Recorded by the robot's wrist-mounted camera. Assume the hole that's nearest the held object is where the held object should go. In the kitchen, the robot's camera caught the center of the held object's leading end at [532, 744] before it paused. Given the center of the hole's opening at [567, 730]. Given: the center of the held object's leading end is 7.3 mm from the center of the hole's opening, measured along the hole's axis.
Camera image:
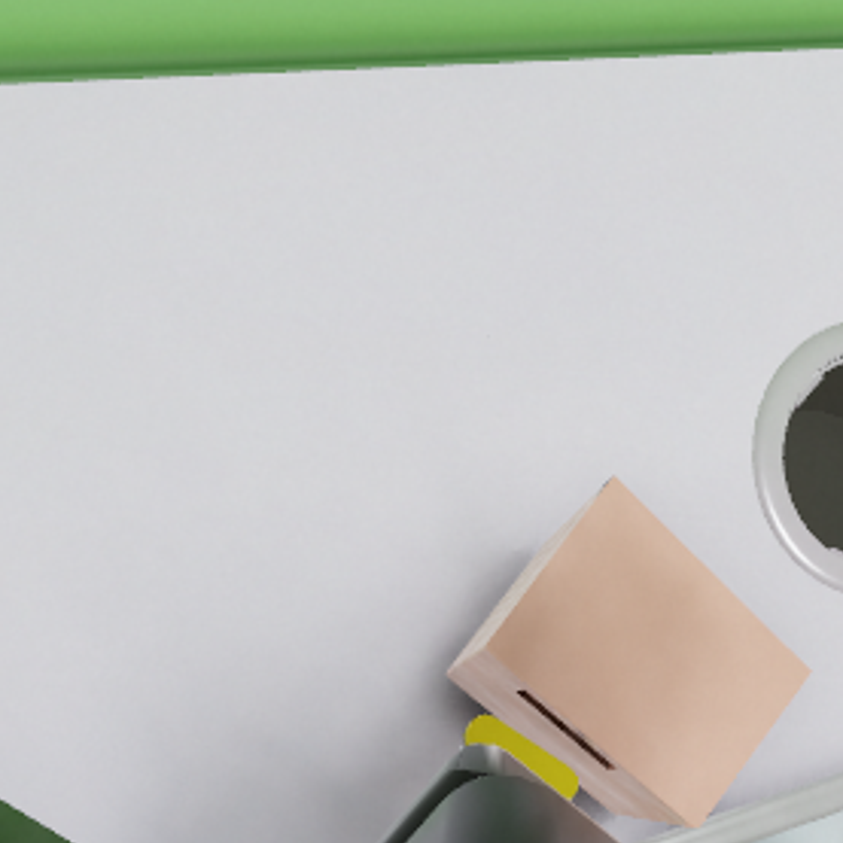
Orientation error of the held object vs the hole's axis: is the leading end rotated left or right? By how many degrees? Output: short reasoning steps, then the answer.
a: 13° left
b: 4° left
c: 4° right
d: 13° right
Leading end at [532, 744]
10 mm back along its center line: [504, 788]
If it were straight, that would be at [500, 787]
The difference has a component of 4.1 px right
At about 5.54 px/mm, that's 4.1 / 5.54 = 0.7 mm
Its back end leans asin(0.7 / 10) = 4° that way, so its leading end points left
=> b
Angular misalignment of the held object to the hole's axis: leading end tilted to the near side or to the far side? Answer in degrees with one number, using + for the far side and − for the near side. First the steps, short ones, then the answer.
If it were straight, the held object would be seen about 78° from end-on
It's seen about 67° from end-on
Its back end leans 78 - 67 = 11° to the near side, so its leading end points to the far side
=> +11
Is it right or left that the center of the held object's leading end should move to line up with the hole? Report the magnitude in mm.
right, 3.6 mm
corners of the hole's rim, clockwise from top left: [515, 691], [523, 688], [618, 769], [606, 769]
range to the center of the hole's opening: 13.3 cm
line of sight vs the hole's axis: 76°
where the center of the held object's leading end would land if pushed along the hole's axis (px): [556, 712]
